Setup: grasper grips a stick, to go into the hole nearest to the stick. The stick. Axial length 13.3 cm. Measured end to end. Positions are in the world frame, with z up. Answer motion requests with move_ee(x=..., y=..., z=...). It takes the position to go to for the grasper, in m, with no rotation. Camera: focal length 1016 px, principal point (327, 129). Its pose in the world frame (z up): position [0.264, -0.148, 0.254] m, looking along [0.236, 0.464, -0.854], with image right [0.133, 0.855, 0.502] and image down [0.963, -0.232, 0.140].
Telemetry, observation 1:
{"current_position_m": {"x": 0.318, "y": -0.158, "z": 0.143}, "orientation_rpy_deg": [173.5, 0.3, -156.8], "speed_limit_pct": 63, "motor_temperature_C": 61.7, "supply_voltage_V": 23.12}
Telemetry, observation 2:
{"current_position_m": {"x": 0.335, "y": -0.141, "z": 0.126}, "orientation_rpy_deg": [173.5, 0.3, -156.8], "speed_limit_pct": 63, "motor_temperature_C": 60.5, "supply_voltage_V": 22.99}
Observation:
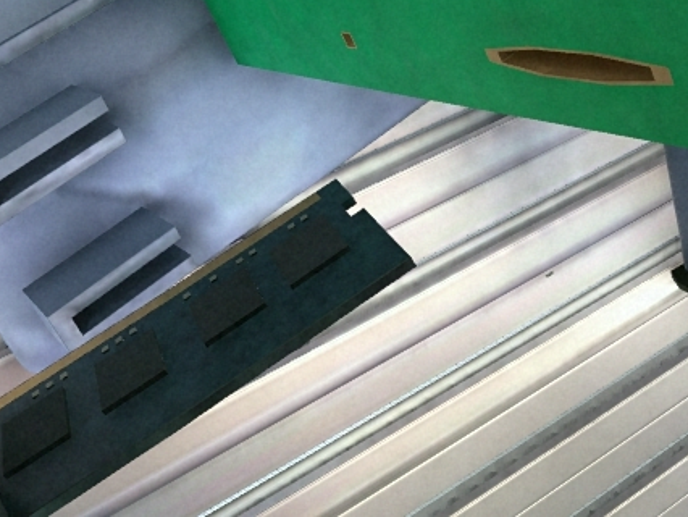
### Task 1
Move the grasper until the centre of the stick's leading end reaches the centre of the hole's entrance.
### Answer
move_ee(x=0.321, y=-0.105, z=0.128)
